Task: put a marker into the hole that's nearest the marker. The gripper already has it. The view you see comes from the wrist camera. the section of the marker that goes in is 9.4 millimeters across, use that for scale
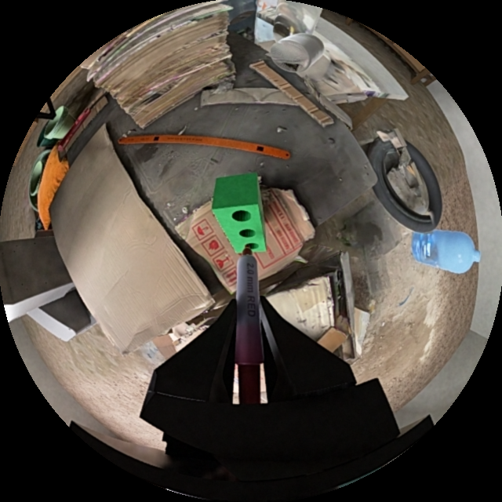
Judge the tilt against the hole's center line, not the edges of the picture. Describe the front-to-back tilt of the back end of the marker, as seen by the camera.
Leaning toward the camera
